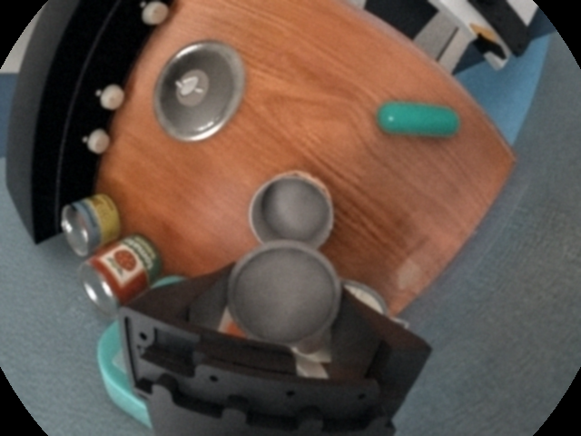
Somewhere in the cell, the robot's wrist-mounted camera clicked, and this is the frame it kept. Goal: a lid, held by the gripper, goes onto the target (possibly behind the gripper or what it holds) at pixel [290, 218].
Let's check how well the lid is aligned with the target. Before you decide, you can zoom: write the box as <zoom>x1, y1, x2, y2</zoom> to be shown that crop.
<zoom>140, 150, 390, 400</zoom>
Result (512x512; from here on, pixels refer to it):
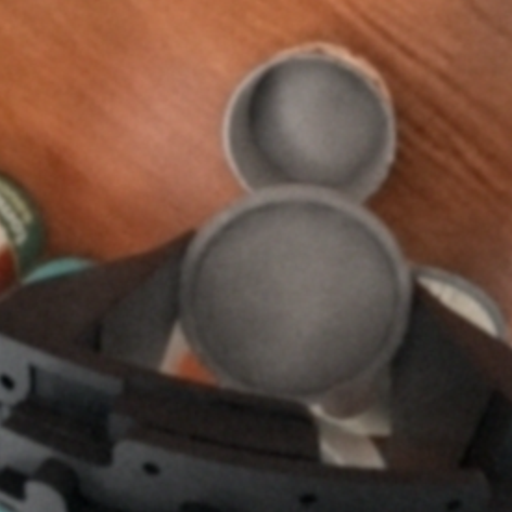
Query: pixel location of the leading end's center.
(294, 297)
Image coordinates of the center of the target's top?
(307, 140)
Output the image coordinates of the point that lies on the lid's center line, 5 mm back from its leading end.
(294, 302)
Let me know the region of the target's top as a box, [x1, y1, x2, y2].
[222, 52, 396, 220]
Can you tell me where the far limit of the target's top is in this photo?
(283, 215)
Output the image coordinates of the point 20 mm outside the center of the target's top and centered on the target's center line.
(298, 159)
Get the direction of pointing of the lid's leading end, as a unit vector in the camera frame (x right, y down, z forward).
[-0.05, 0.02, 1.00]
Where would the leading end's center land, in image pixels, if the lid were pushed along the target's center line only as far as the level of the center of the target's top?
(313, 225)
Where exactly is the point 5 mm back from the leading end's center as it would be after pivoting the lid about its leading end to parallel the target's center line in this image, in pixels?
(291, 307)
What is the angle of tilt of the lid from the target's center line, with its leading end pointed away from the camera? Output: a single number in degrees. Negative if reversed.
21
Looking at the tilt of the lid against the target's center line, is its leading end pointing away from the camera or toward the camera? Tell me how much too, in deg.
Away, 21 degrees
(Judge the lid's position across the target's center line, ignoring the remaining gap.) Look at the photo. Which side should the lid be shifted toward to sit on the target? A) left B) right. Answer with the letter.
A
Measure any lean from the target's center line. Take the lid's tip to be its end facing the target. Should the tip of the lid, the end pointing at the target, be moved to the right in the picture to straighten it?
Yes
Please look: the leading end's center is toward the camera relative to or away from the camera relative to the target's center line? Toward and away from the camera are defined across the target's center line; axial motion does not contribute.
Away
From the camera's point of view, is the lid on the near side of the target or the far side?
The far side.
